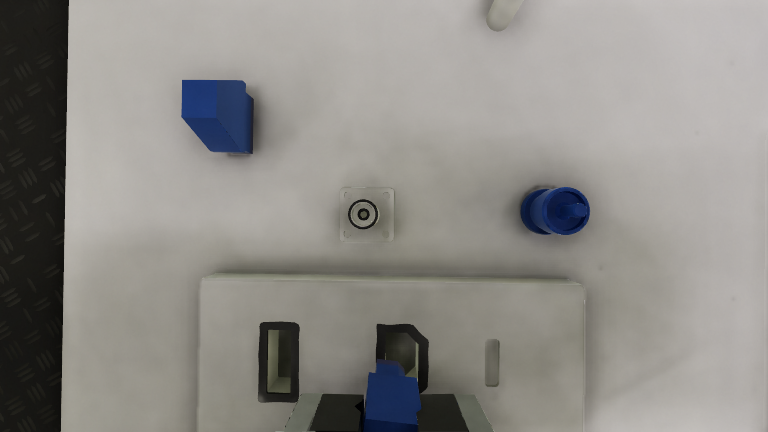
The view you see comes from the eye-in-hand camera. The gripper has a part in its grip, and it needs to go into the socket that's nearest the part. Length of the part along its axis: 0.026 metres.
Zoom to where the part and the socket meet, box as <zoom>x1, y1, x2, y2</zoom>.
<zoom>320, 282, 470, 432</zoom>
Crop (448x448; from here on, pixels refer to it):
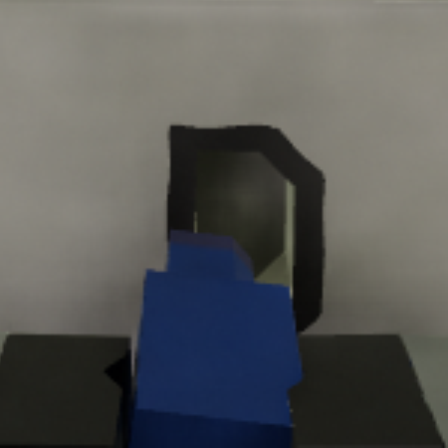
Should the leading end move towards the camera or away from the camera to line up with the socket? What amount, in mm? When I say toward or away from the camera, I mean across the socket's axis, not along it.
towards, 3.8 mm
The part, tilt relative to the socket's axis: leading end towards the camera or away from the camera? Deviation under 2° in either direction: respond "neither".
towards
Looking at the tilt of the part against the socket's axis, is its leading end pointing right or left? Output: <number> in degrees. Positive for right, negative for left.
-1
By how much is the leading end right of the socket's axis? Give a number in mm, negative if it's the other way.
-4.4
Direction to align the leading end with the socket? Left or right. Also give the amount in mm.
right, 4.4 mm
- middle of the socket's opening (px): (244, 243)
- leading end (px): (201, 316)
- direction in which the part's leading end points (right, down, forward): [0.00, -0.13, 0.99]
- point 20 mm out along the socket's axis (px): (253, 349)
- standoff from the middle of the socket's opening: 6.9 mm
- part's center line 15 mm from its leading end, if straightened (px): (199, 412)
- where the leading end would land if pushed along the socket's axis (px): (202, 282)
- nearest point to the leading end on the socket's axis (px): (247, 274)
